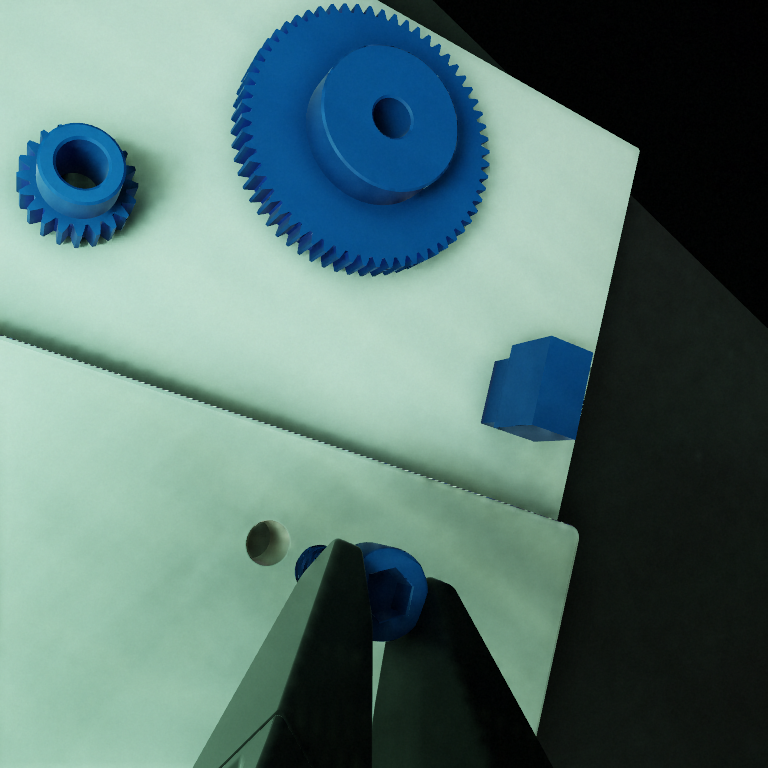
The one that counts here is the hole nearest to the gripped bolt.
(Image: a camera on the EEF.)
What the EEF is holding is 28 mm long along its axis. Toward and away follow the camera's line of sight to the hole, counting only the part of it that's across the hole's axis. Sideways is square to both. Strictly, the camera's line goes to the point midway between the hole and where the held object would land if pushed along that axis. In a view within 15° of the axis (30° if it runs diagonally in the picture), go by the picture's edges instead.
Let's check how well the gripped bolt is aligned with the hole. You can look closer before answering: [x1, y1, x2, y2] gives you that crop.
[210, 450, 410, 650]
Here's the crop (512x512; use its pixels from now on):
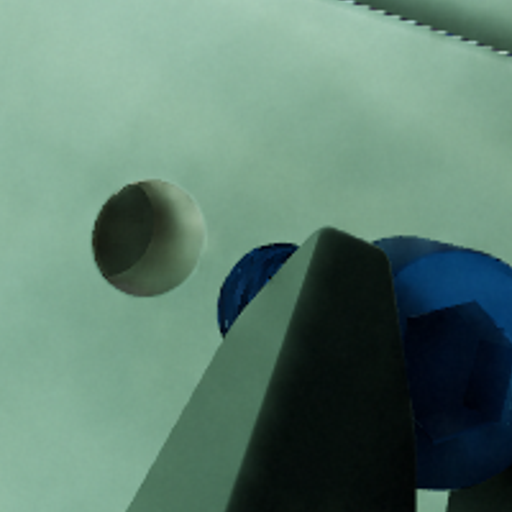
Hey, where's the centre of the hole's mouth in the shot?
[149, 238]
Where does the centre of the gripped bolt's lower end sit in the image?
[272, 304]
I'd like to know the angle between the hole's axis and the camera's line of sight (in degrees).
17°
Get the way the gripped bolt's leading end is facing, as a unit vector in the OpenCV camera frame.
[-0.42, 0.08, 0.91]
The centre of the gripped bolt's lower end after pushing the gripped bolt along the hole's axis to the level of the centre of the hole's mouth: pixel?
[138, 258]
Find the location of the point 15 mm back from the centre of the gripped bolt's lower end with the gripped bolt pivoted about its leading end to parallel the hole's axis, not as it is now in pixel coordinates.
[358, 334]
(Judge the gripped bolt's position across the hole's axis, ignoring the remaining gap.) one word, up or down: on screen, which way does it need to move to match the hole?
up
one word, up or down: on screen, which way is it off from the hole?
down
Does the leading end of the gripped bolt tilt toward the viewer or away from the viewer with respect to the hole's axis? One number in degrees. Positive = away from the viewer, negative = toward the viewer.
-1
